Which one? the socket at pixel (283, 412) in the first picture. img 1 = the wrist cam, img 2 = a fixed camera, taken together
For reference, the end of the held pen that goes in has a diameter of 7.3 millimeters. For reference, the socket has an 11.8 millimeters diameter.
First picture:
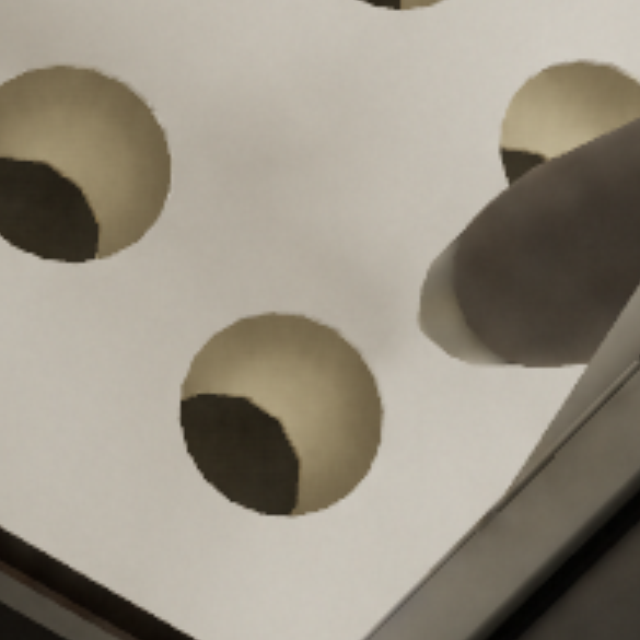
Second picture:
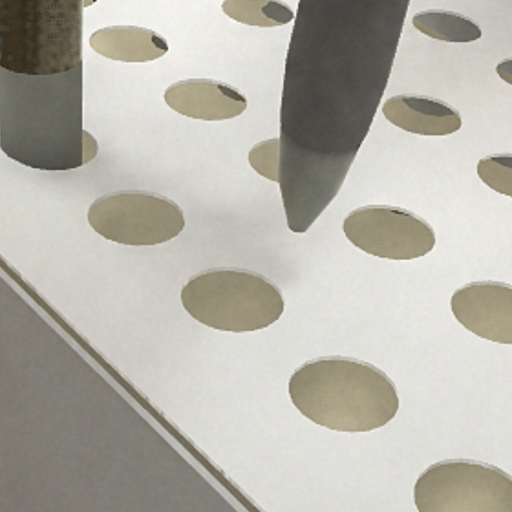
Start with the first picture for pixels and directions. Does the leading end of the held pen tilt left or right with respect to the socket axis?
left
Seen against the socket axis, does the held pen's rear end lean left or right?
right
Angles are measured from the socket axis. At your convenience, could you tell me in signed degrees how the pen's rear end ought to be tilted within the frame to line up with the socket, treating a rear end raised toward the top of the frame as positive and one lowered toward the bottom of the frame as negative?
+7°
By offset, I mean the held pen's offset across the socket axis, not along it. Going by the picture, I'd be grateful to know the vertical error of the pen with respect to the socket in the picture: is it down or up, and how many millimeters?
Up, 3.8 mm
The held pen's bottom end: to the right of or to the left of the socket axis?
right
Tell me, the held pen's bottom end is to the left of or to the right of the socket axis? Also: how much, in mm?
right, 6.0 mm
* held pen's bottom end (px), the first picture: [437, 319]
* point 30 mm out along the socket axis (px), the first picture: [446, 259]
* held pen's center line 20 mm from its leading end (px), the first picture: [576, 262]
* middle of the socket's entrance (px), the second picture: [232, 298]
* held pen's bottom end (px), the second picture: [298, 225]
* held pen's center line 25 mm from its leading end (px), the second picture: [342, 46]
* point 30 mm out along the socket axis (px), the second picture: [264, 68]
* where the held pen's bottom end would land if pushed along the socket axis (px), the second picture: [287, 287]
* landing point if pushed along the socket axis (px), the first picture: [391, 362]
